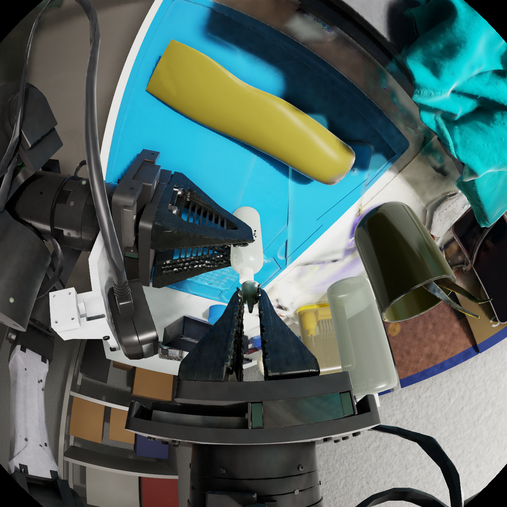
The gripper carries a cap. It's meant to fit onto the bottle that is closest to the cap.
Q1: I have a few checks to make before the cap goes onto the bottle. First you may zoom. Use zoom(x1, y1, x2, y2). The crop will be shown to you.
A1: zoom(190, 240, 290, 340)
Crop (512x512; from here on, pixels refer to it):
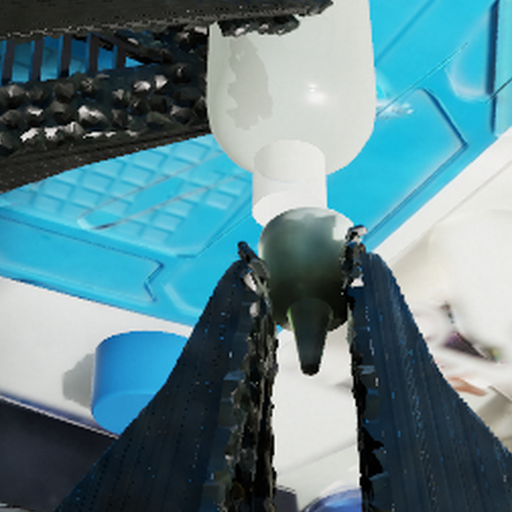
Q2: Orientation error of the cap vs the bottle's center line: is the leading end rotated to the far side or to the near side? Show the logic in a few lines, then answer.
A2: If it were straight, the cap would be seen about 57° from end-on
It's seen about 43° from end-on
Its tail end leans 57 - 43 = 14° to the near side, so its leading end points to the far side
=> Far side
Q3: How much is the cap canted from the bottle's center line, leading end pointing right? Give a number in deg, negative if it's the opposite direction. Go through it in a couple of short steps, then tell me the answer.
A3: Leading end at [309, 244]
20 mm back along its center line: [311, 347]
If it were straight, that would be at [313, 368]
The difference has a component of 2.4 px left
At about 7.54 px/mm, that's 2.4 / 7.54 = 0.3 mm
Its tail end leans asin(0.3 / 20) = 1° that way, so its leading end points right
=> 1
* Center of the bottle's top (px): [289, 212]
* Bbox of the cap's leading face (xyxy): [258, 205, 361, 280]
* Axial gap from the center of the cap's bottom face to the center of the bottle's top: 5.3 mm
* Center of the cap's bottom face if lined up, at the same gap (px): [290, 242]
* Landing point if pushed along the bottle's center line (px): [308, 214]
